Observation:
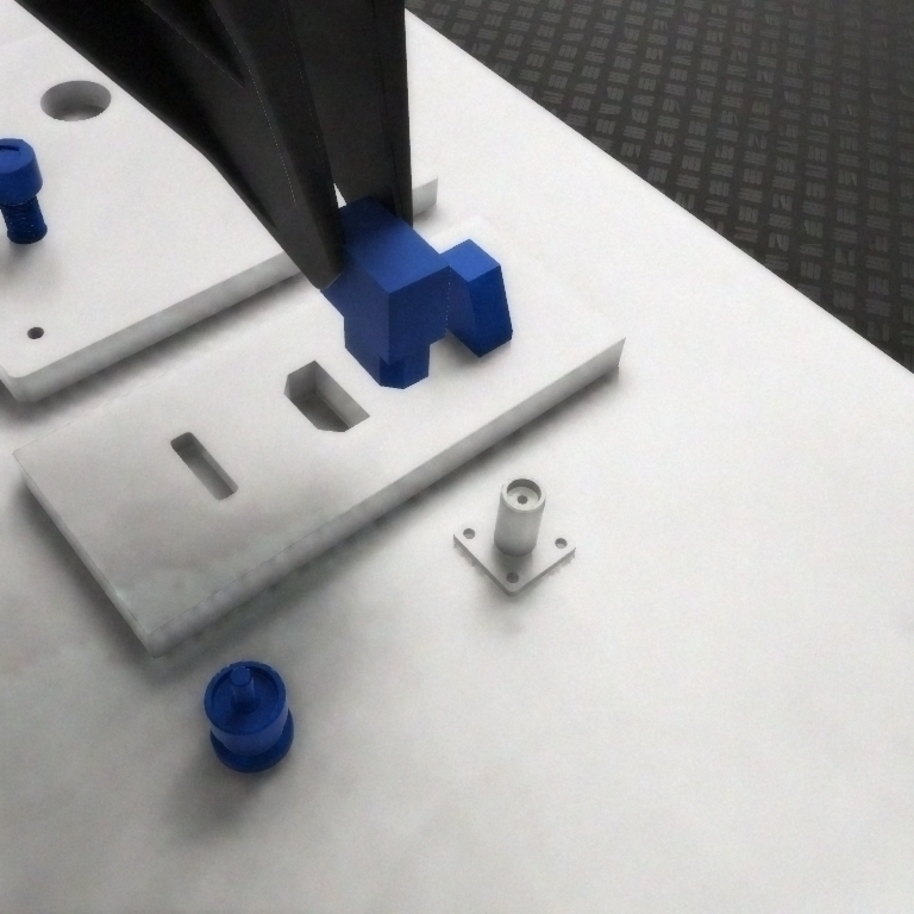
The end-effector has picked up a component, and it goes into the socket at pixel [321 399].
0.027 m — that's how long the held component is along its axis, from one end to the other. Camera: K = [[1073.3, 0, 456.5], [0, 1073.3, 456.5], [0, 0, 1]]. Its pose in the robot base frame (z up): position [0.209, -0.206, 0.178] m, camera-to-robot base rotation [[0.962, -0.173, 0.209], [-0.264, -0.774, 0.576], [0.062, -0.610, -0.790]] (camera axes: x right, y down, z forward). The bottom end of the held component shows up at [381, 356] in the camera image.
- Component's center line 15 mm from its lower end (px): [381, 295]
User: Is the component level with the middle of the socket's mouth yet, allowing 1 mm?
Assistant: No
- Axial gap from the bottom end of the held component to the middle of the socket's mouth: 22.1 mm
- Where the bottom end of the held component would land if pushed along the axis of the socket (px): [381, 434]
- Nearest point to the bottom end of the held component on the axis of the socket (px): [316, 320]
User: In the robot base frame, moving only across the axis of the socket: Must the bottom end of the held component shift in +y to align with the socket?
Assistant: Yes
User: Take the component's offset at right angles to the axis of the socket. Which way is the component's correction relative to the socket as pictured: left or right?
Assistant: Left
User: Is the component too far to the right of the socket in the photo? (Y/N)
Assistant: Y
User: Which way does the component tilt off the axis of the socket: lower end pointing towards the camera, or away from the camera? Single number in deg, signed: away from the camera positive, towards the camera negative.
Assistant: 0
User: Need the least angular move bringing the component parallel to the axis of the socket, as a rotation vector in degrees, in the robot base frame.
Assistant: [0, 0, 0]
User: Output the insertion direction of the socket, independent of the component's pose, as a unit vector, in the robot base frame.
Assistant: [0.00, 0.00, -1.00]
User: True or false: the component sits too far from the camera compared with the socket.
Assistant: False
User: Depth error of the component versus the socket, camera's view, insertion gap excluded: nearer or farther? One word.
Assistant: nearer
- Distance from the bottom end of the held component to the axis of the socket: 14.8 mm
